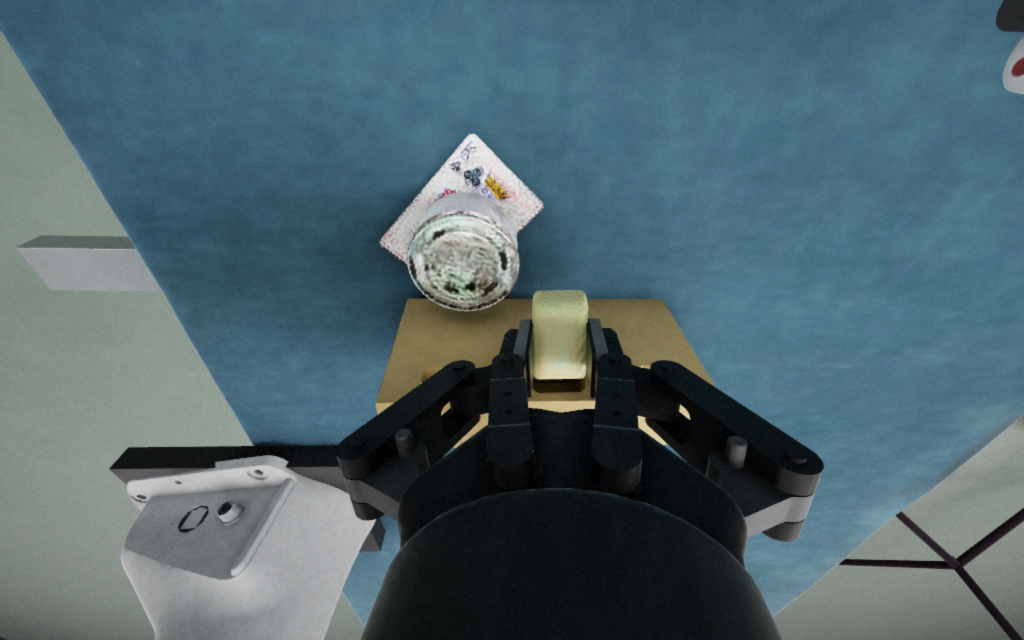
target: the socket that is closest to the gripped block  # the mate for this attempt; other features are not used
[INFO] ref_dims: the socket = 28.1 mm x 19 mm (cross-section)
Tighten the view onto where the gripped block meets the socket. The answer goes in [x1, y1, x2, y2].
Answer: [470, 270, 620, 420]
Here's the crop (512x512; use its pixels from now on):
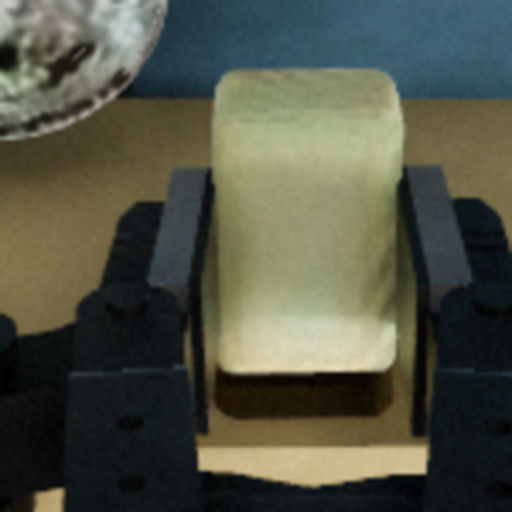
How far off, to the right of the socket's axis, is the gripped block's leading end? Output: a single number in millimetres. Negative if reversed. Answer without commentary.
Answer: 0
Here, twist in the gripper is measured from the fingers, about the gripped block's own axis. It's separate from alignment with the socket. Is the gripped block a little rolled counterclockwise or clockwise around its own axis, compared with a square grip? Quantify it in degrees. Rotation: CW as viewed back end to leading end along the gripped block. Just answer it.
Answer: Counterclockwise, 1 deg
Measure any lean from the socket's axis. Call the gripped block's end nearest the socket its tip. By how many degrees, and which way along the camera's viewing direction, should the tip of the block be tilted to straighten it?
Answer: 14° away from the camera
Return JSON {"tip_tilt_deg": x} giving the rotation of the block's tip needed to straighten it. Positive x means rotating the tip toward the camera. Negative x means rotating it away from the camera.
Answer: {"tip_tilt_deg": -14}
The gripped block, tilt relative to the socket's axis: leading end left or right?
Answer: Right
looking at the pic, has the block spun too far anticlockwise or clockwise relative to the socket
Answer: clockwise
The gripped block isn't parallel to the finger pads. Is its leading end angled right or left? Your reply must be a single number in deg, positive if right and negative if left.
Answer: 0
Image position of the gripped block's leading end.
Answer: [307, 354]
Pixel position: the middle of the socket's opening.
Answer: [302, 371]
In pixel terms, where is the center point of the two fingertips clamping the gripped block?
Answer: [306, 247]
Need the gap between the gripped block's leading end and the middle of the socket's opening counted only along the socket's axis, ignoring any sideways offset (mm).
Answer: 4 mm
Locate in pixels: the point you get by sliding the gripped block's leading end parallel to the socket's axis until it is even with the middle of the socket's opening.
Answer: [304, 371]
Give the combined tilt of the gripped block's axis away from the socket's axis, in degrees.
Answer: 16 deg
